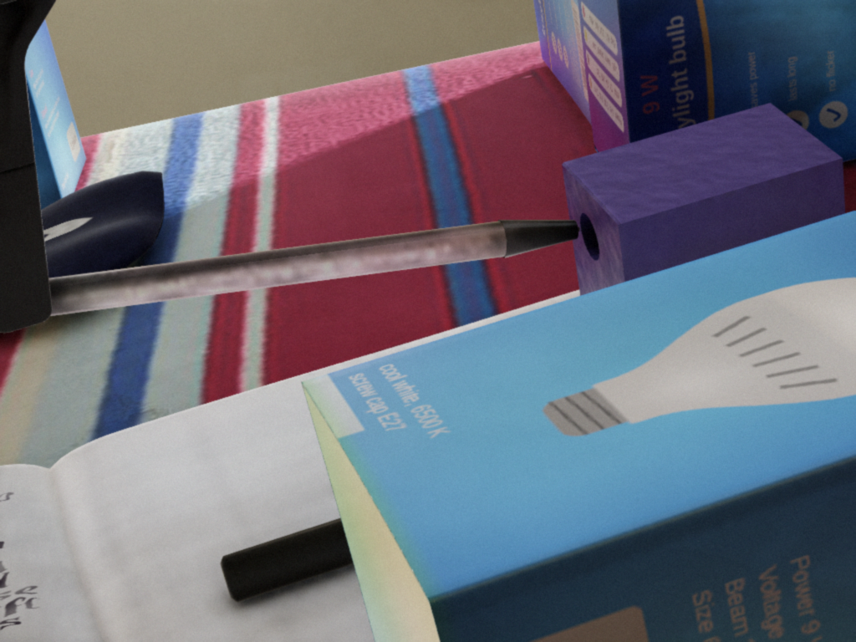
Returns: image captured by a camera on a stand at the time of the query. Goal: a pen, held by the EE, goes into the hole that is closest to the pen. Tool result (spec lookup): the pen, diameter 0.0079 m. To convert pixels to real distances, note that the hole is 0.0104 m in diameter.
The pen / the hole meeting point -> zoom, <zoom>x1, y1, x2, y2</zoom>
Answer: <zoom>400, 160, 630, 390</zoom>
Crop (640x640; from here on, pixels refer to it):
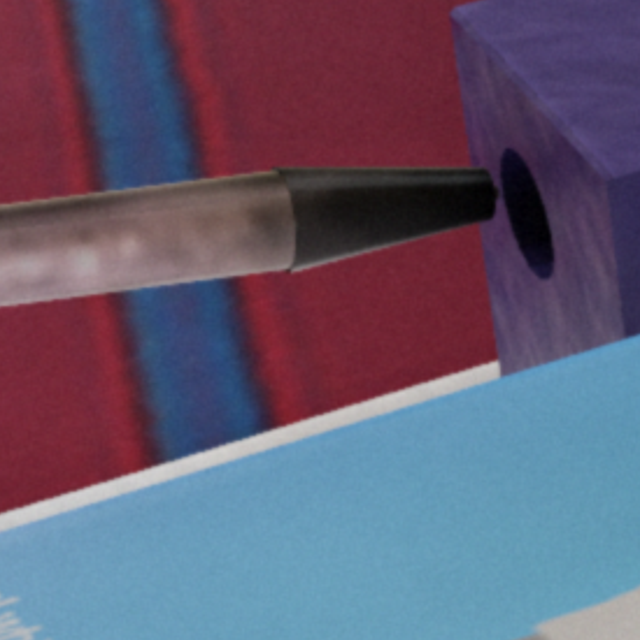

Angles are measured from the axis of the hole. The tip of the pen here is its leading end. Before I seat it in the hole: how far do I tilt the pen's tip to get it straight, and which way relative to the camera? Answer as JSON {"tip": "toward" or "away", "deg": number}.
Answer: {"tip": "toward", "deg": 3}

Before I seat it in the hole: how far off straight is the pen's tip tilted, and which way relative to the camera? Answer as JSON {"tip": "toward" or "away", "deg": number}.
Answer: {"tip": "away", "deg": 3}

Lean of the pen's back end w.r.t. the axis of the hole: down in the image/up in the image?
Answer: Up

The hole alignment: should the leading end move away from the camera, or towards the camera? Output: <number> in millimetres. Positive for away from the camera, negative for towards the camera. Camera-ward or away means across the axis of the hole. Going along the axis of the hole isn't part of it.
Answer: 3.1

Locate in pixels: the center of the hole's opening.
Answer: [526, 214]

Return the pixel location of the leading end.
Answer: [499, 191]

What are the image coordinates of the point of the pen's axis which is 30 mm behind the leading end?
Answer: [111, 241]

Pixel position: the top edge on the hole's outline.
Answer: [507, 147]

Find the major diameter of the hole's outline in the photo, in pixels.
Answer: 137 px

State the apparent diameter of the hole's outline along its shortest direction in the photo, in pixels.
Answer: 37 px

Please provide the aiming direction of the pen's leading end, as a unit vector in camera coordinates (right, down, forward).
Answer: [0.97, -0.13, 0.21]

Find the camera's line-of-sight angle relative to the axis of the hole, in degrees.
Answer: 75°

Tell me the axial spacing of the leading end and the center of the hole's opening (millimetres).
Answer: 2.4 mm

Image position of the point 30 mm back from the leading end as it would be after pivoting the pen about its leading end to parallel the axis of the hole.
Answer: [120, 303]

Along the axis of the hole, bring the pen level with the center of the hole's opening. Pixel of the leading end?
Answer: [529, 183]

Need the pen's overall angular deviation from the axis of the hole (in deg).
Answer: 9°
